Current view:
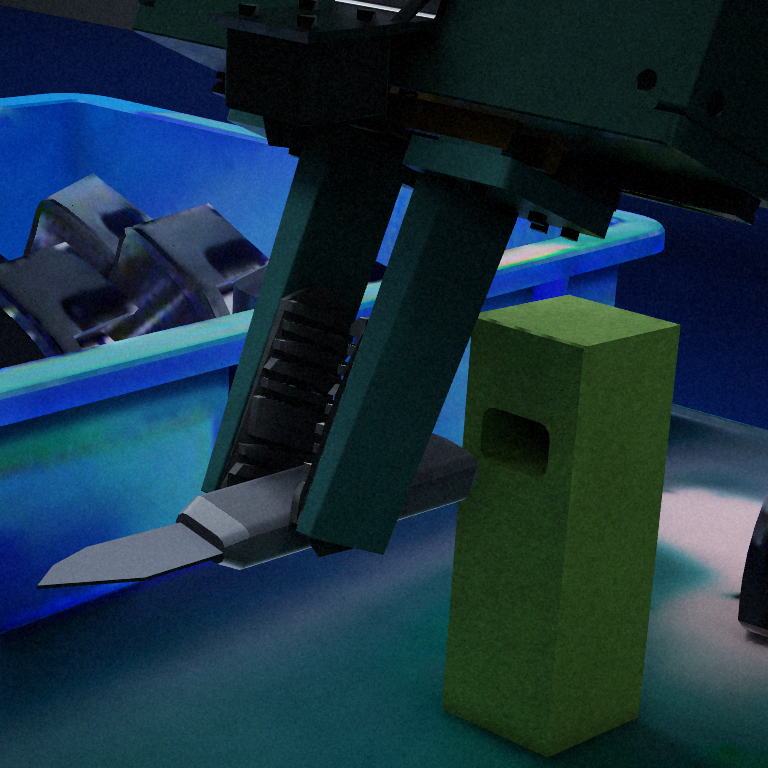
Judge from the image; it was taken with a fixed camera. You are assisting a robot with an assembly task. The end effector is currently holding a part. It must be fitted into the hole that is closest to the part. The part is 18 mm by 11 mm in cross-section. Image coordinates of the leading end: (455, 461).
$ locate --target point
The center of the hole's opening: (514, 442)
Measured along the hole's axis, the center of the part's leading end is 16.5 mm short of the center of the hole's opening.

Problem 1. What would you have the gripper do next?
Roll the part 11° counterclockwise, as seen from its rear end. Shift the part 3.9 mm toward the camera. Then slide it straight in.
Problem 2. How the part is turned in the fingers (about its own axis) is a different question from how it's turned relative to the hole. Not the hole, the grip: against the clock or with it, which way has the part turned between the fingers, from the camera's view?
with
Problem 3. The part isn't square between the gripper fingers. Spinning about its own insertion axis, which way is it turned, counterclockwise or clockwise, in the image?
clockwise
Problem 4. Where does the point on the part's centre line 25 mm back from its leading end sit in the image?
(377, 484)
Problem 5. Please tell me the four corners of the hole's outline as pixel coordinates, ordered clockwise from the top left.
(483, 404), (551, 426), (546, 481), (479, 458)
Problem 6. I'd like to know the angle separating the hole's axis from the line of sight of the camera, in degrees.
42
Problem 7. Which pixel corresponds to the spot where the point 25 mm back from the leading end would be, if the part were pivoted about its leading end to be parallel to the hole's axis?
(377, 482)
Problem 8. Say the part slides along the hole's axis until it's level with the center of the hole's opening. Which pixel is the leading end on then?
(503, 448)
